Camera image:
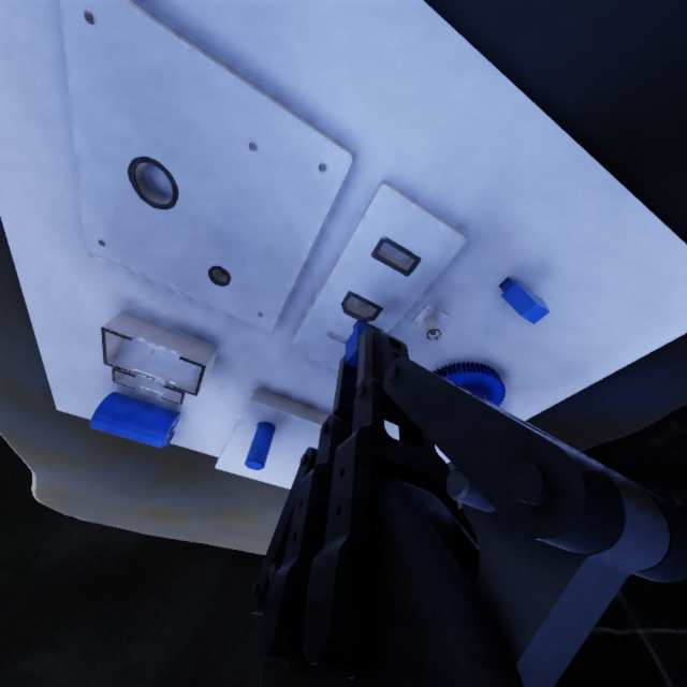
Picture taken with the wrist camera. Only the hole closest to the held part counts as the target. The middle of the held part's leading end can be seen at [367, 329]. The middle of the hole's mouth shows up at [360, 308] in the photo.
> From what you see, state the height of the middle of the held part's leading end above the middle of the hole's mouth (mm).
16.4 mm

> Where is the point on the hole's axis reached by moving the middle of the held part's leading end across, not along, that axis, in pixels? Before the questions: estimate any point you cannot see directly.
[359, 324]

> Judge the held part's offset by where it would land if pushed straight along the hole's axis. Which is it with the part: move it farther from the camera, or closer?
Move it closer to the camera, 3.2 mm.

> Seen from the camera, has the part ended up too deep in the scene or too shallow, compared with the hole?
Too deep

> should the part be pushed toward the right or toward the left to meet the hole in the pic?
toward the left

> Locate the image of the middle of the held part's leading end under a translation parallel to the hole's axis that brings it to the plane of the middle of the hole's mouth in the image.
[367, 313]
